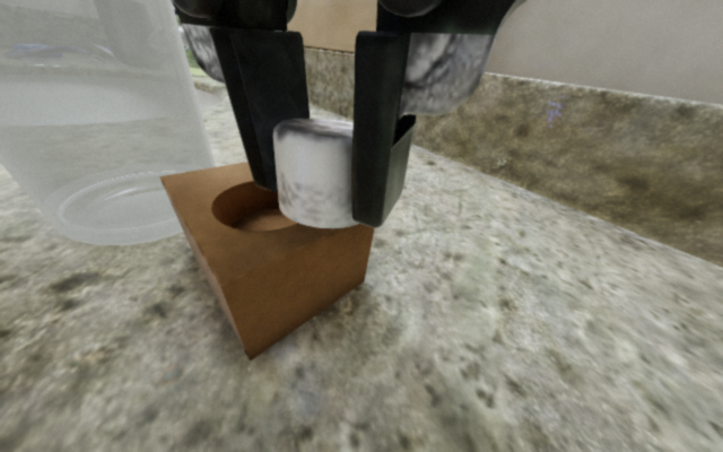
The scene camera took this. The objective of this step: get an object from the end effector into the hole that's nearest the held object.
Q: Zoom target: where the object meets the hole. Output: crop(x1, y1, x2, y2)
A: crop(60, 20, 430, 390)
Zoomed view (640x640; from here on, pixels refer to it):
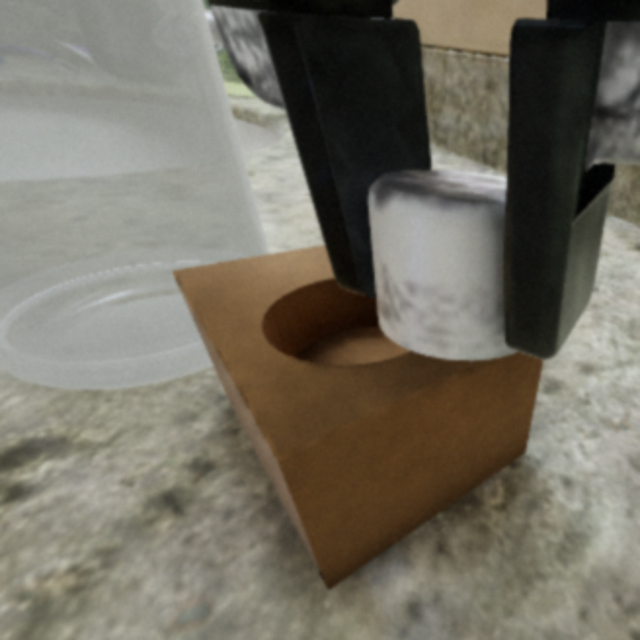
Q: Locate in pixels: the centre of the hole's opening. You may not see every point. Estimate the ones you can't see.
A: (359, 313)
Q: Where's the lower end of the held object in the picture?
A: (463, 316)
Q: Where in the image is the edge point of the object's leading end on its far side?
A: (453, 285)
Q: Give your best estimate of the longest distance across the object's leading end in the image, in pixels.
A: 163 px
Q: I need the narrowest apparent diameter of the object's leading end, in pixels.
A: 74 px
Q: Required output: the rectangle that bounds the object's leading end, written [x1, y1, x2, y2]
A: [378, 285, 541, 360]
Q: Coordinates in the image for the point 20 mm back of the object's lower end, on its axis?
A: (467, 198)
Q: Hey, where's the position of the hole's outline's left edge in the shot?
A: (264, 315)
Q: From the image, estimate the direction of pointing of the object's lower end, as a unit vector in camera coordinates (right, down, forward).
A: [-0.11, 0.84, 0.52]
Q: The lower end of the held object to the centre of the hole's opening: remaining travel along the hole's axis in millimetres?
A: 3.6 mm
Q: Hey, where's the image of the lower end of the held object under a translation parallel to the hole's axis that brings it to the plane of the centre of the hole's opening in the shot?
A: (462, 333)
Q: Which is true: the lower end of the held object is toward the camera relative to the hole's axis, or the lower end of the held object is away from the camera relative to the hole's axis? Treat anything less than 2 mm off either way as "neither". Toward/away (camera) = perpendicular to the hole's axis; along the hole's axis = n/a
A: Toward
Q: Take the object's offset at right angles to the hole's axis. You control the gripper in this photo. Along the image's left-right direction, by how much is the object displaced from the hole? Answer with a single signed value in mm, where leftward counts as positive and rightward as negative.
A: -18.3 mm
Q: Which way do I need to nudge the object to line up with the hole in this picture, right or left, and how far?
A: Left, 18.3 mm
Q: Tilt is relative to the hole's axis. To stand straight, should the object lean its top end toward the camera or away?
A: toward
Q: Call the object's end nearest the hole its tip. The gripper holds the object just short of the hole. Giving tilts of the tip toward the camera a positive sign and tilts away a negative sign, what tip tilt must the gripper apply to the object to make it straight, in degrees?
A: -5°
